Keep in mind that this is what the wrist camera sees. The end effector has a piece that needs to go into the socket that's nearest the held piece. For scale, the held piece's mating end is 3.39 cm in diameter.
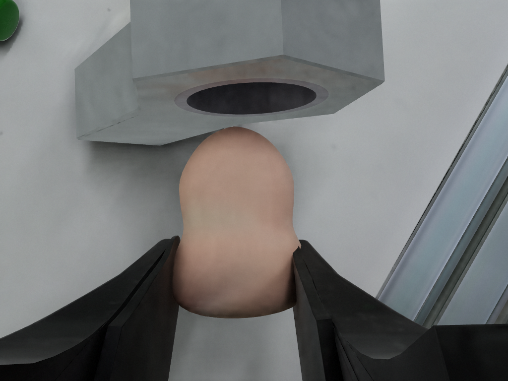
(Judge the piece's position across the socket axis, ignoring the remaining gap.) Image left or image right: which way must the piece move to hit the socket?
Image right
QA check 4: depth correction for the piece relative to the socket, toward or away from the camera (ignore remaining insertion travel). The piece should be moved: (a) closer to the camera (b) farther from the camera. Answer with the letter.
a
